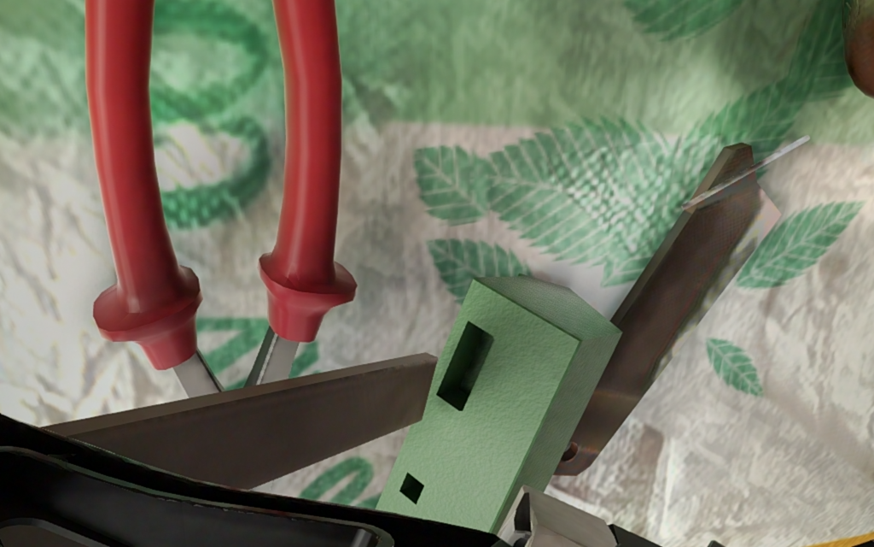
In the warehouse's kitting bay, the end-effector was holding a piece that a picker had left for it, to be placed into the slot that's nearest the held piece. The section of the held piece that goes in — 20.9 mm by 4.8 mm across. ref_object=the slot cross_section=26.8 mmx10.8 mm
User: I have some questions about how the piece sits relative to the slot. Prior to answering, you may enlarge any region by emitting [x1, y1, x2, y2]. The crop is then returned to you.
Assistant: [190, 130, 590, 530]
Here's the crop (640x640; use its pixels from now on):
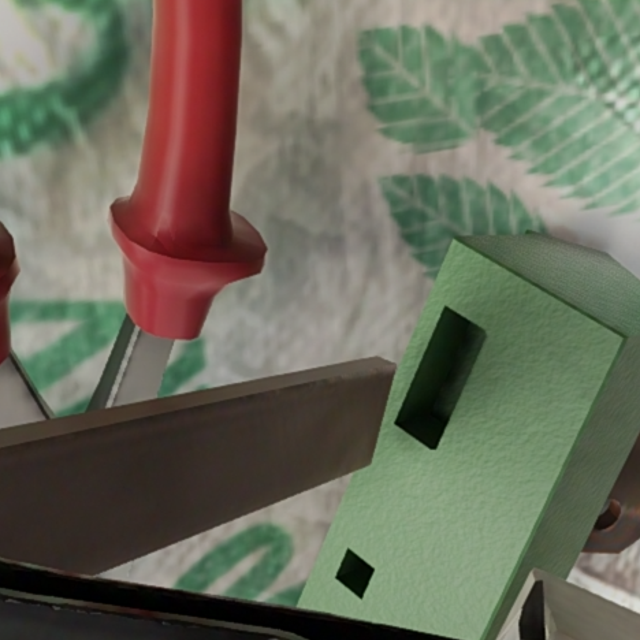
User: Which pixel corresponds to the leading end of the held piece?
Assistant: (374, 411)
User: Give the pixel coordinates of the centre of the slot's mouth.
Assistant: (439, 379)
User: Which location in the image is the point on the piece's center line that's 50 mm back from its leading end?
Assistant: (219, 459)
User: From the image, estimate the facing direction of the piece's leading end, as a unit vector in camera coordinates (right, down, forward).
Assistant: [0.46, -0.01, 0.89]
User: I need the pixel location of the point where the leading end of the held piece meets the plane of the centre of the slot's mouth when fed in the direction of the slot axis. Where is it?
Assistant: (408, 403)
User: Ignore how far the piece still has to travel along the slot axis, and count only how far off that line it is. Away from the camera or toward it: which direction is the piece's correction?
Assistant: Toward the camera.
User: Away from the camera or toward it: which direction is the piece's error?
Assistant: Away from the camera.
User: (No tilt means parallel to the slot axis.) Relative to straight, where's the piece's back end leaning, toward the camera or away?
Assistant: It's leaning toward the camera.
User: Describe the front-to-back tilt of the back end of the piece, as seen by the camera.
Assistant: Leaning toward the camera
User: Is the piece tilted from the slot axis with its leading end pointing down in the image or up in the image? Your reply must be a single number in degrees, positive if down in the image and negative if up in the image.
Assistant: -1.9
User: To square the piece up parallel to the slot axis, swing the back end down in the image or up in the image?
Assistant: Up
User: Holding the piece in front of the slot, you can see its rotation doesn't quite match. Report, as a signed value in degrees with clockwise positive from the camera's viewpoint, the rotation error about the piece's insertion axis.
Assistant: -9.6 degrees
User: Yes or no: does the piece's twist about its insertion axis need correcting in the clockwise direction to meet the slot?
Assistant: Yes
